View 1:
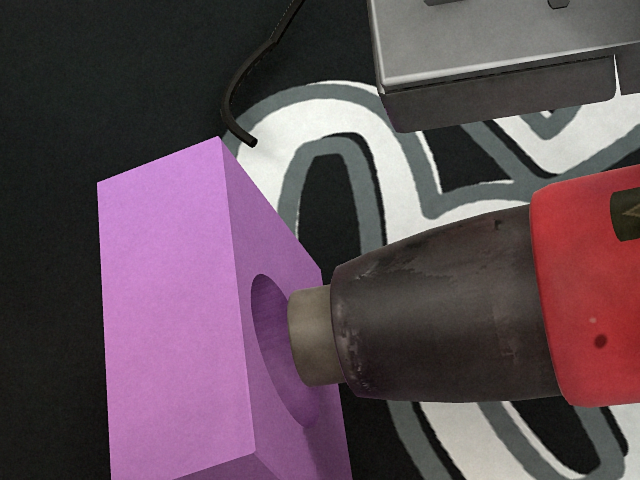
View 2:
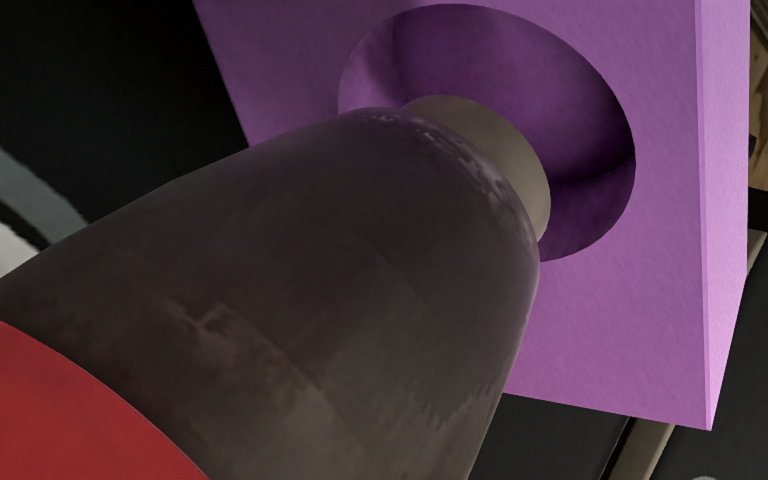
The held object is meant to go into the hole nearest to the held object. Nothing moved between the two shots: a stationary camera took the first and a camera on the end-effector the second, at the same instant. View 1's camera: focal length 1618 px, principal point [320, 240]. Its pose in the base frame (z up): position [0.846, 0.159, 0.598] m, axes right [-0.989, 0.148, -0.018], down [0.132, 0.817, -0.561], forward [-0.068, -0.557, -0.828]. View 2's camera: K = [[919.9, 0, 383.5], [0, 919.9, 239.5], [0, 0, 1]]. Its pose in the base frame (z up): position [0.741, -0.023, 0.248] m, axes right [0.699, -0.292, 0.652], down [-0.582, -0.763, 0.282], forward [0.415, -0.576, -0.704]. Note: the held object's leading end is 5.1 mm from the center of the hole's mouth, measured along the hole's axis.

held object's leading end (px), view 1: [300, 339]
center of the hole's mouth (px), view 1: [286, 350]
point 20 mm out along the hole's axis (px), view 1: [342, 331]
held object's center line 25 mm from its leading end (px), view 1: [375, 327]
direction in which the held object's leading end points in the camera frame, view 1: [-0.96, 0.17, 0.21]
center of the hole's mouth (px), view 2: [478, 146]
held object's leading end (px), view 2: [465, 179]
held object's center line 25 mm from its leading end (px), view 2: [384, 261]
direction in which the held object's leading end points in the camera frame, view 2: [0.54, -0.54, 0.65]
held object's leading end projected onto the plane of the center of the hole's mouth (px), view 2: [475, 161]
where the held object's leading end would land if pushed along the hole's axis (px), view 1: [286, 344]
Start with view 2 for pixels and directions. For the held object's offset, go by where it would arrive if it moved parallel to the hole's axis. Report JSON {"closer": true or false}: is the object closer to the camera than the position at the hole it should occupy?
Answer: {"closer": false}
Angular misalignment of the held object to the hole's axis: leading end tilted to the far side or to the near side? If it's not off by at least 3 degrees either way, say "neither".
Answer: neither
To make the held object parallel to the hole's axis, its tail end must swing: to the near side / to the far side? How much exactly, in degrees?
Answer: 1 degree to the far side
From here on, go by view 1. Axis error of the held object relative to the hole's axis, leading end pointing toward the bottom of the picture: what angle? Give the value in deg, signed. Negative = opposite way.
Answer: -10
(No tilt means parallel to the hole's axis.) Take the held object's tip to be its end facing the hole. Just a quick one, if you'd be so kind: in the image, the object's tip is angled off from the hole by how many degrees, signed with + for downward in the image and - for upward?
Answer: -10°
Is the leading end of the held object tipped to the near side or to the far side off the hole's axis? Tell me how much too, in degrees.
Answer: 2 degrees to the near side
